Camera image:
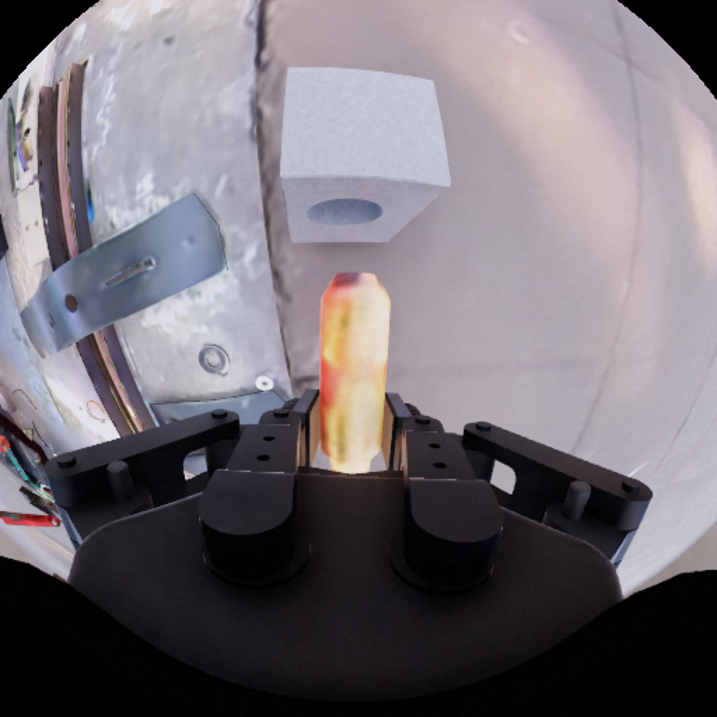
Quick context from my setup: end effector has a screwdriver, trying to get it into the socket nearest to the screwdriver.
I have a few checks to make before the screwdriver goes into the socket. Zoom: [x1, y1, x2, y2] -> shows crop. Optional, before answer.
[140, 160, 500, 520]
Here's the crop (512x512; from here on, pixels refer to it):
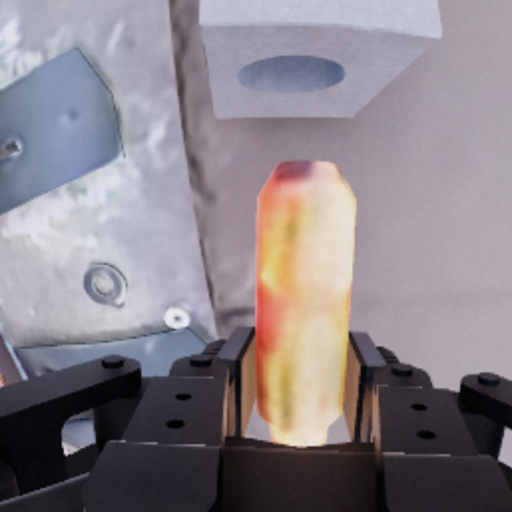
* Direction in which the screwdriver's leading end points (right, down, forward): [0.04, -0.99, -0.12]
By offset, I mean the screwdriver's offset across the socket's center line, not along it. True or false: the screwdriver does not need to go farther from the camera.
True
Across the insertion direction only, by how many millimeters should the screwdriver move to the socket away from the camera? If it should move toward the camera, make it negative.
-5.7 mm
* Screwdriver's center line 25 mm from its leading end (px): (304, 253)
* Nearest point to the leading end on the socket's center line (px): (294, 162)
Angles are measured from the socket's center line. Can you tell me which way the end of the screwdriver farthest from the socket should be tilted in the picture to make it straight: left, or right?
Right
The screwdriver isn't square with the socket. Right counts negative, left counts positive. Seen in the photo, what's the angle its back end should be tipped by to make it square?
-4°
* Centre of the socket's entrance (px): (291, 76)
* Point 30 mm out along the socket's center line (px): (294, 181)
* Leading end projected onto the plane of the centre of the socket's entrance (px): (304, 82)
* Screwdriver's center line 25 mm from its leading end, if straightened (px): (311, 253)
